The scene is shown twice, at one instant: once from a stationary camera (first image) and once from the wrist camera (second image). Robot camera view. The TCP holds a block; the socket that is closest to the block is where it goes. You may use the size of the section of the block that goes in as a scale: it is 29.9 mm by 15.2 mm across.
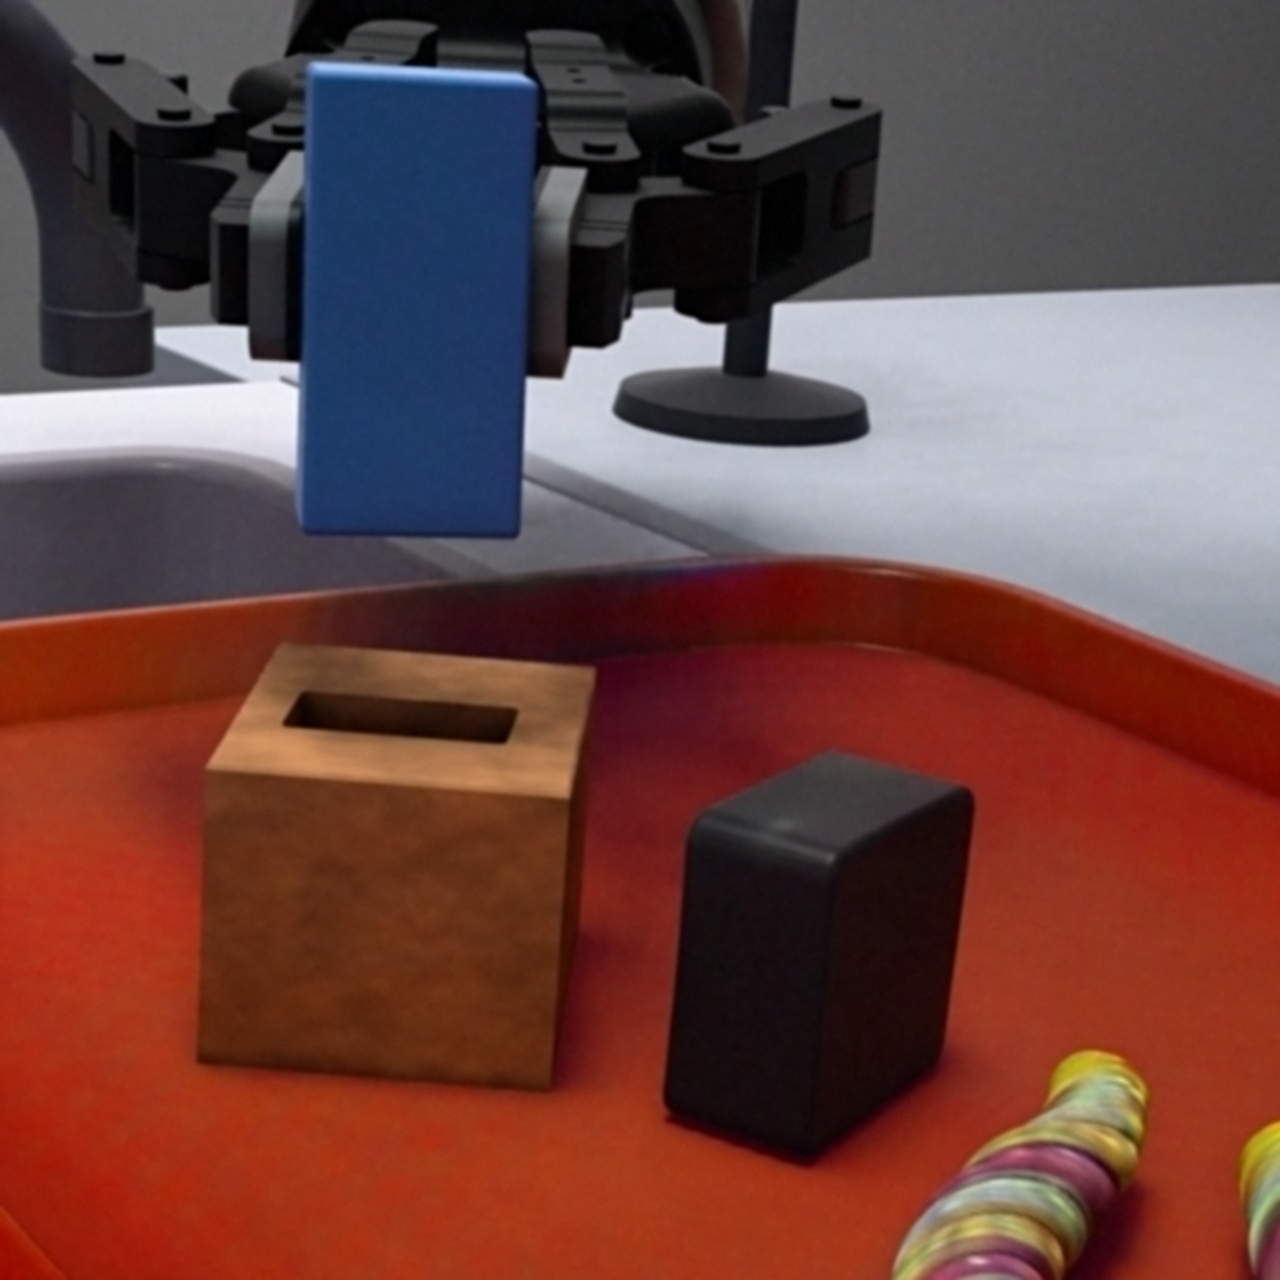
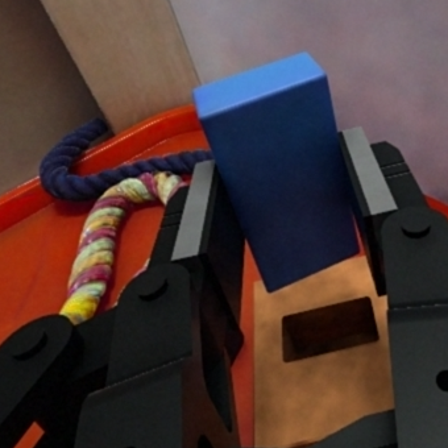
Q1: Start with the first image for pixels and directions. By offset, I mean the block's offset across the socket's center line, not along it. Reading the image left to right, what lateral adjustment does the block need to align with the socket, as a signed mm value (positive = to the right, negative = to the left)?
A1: +0.6 mm

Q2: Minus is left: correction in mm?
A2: 0.6 mm

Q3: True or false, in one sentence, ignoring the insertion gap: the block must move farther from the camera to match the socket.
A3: True, it must move farther from the camera.

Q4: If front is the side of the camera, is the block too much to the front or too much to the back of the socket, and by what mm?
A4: Too much to the front, 5.6 mm.
